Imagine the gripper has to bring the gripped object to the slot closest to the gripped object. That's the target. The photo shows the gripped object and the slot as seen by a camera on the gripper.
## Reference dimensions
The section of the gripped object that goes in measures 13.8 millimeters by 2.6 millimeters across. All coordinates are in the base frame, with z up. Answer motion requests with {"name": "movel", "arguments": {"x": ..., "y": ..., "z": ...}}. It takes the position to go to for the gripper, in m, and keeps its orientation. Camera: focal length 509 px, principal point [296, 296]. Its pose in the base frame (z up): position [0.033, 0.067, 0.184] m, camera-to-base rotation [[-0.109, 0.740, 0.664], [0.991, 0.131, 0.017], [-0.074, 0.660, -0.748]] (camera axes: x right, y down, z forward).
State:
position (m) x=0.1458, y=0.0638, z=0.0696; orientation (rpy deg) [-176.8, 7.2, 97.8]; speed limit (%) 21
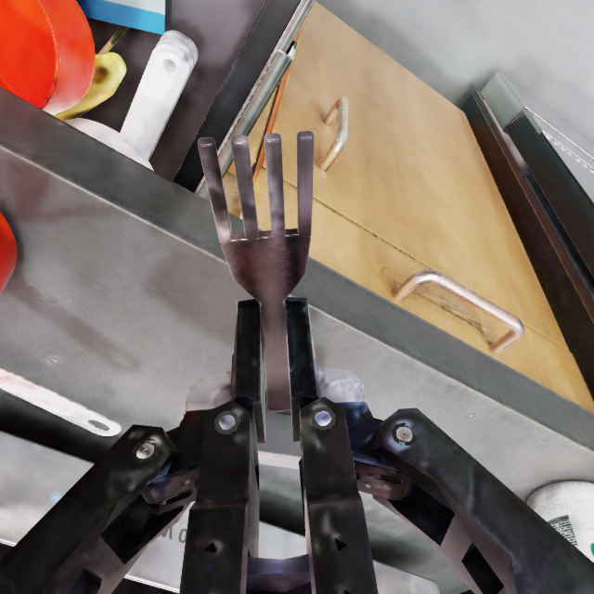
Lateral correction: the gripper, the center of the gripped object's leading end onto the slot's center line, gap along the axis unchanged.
{"name": "movel", "arguments": {"x": 0.1459, "y": 0.0619, "z": 0.0697}}
